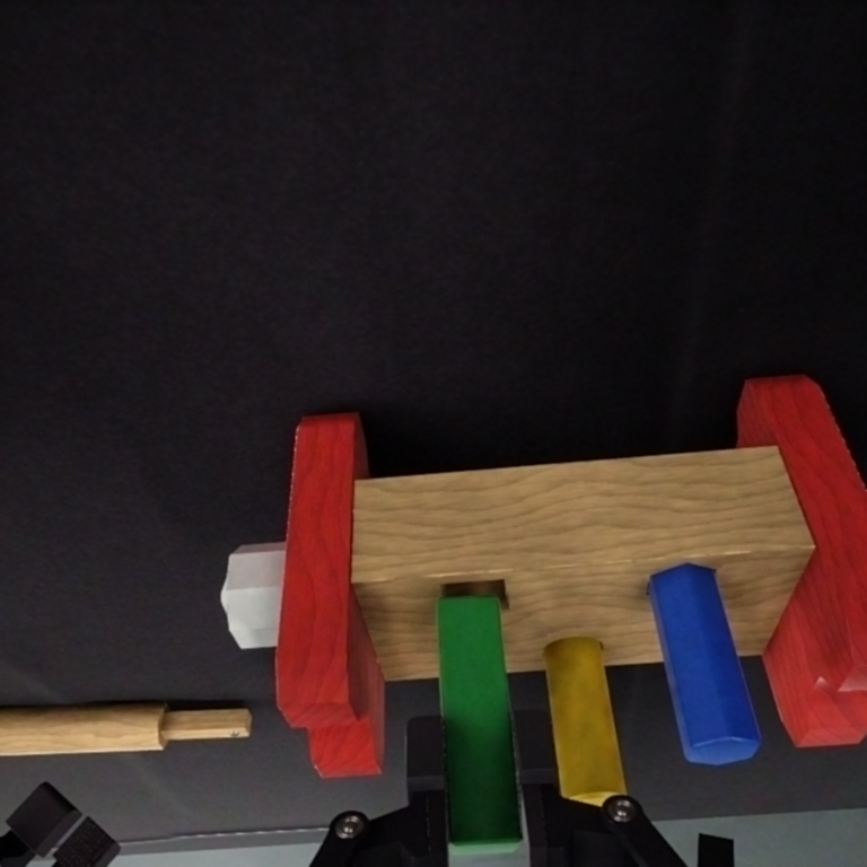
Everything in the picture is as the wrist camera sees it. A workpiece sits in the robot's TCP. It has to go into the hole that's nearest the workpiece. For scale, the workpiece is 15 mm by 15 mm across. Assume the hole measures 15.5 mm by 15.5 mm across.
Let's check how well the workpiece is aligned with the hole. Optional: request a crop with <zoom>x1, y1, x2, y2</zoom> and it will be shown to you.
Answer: <zoom>320, 440, 700, 820</zoom>
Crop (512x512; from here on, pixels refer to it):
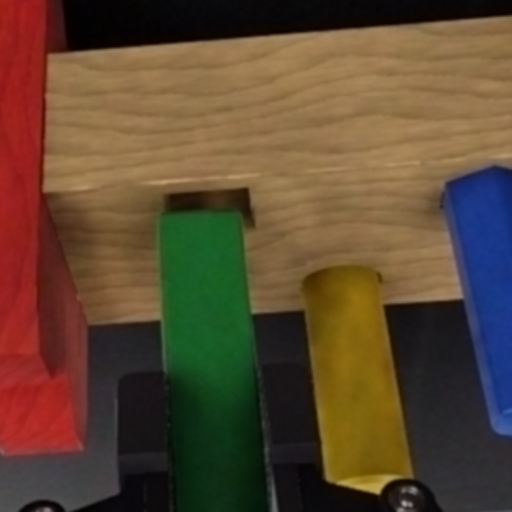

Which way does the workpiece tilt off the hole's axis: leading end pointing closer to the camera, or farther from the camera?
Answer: Closer

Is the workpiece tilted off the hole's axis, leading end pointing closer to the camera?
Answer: Yes

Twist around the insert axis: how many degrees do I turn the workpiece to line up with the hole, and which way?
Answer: 5°, counterclockwise

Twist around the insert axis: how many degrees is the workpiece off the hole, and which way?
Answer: 5°, clockwise

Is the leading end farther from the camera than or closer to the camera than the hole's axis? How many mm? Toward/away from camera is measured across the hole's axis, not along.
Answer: Farther, 2.2 mm

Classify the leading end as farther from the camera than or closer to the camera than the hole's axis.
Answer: Farther

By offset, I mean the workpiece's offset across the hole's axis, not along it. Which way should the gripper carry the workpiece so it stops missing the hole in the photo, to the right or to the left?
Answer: It should carry it to the right.

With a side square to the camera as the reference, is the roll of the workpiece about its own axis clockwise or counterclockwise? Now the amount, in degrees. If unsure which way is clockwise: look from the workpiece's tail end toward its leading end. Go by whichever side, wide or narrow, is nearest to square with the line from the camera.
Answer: Clockwise, 4°
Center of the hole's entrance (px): [210, 212]
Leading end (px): [197, 224]
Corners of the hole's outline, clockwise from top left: [164, 194], [251, 187], [253, 229], [170, 235]
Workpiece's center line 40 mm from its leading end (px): [215, 457]
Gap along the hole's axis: 1.1 mm
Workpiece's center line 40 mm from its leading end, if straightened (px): [212, 450]
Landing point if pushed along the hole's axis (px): [197, 219]
